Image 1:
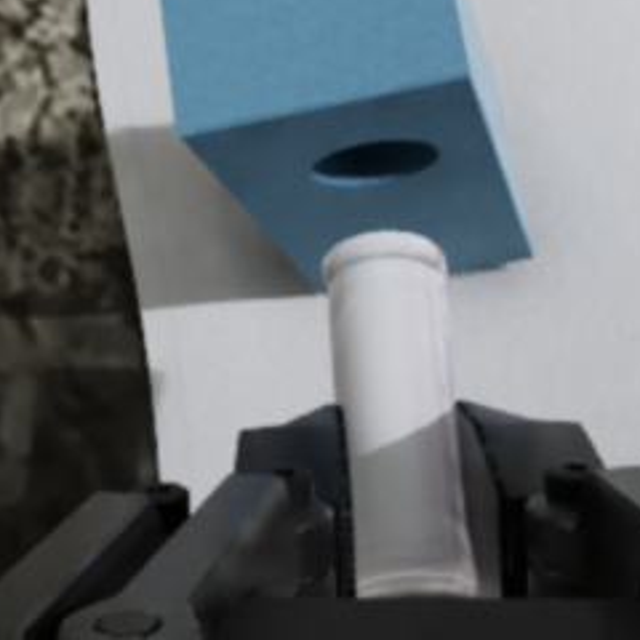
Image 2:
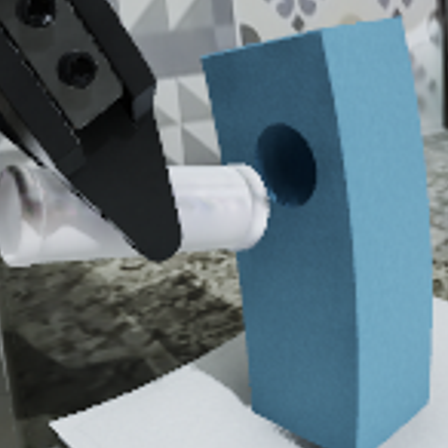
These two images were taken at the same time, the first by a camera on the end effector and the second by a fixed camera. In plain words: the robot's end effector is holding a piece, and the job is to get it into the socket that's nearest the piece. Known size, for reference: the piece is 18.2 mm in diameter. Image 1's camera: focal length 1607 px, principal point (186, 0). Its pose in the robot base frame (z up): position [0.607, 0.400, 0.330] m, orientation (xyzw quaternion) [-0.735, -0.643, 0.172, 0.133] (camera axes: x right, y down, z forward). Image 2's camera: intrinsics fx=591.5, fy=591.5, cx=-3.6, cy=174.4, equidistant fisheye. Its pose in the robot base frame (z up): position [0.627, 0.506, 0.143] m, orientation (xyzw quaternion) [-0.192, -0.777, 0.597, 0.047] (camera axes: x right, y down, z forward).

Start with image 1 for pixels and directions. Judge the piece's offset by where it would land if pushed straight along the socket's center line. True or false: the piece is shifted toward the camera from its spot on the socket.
False

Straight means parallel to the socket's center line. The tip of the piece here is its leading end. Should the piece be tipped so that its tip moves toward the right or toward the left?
Its tip should move toward the left.

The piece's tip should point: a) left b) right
a

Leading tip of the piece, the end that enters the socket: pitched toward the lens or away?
Away

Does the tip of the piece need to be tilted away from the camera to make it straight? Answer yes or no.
no
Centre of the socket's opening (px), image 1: (374, 163)
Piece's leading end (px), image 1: (382, 259)
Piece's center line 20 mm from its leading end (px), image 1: (394, 385)
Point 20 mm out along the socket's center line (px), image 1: (397, 294)
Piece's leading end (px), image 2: (242, 207)
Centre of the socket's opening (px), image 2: (284, 166)
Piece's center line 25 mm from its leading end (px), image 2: (144, 211)
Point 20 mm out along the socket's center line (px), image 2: (219, 189)
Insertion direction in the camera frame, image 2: [0.92, -0.24, 0.30]
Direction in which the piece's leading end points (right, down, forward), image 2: [0.96, -0.01, 0.28]
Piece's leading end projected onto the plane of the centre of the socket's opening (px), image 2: (282, 191)
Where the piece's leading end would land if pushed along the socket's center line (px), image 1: (368, 177)
